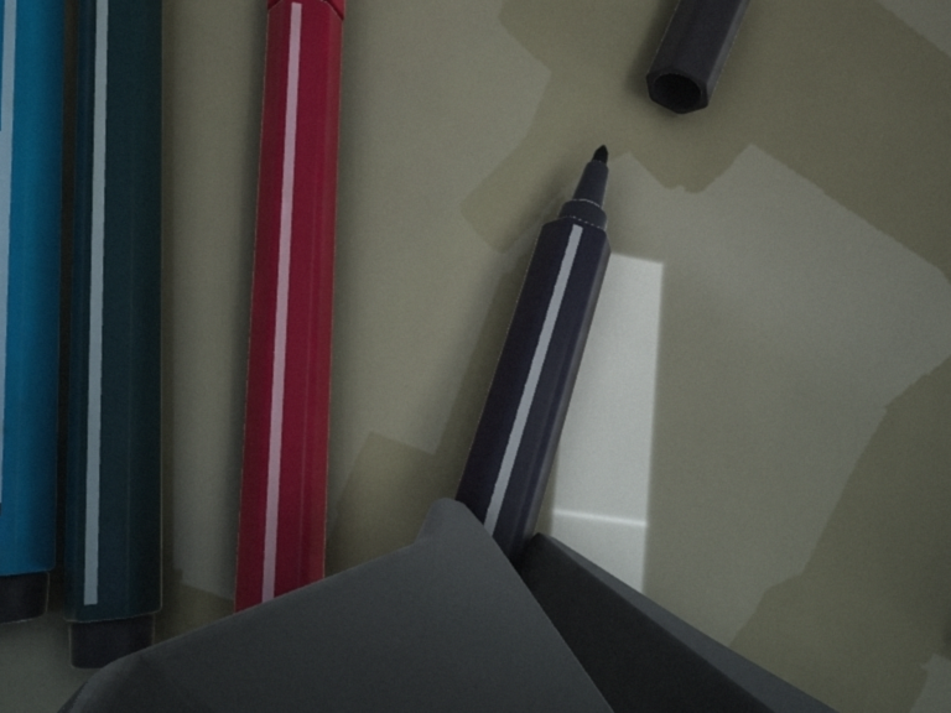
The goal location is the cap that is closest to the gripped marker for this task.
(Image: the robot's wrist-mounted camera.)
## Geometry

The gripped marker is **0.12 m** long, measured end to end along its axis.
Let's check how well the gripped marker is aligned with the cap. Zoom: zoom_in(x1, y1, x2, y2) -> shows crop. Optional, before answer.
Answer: zoom_in(380, 0, 860, 480)
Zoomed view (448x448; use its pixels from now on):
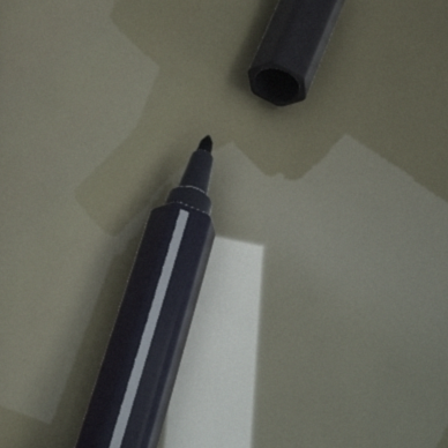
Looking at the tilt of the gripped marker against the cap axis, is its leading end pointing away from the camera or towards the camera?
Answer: Away
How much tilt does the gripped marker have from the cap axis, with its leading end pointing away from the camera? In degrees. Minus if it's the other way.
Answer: 5
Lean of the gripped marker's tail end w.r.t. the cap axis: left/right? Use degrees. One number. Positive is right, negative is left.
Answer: 6
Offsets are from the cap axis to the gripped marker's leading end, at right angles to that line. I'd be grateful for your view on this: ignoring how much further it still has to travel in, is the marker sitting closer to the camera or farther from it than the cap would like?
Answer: closer
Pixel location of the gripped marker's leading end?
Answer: (208, 135)
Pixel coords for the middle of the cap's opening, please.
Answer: (276, 85)
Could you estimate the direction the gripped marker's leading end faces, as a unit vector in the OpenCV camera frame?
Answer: [0.29, -0.88, 0.38]
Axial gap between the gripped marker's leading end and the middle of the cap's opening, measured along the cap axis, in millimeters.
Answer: 18.4 mm
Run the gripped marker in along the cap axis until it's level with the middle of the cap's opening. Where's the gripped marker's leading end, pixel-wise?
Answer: (245, 52)
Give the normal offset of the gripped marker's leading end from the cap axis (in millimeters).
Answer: 8.9 mm
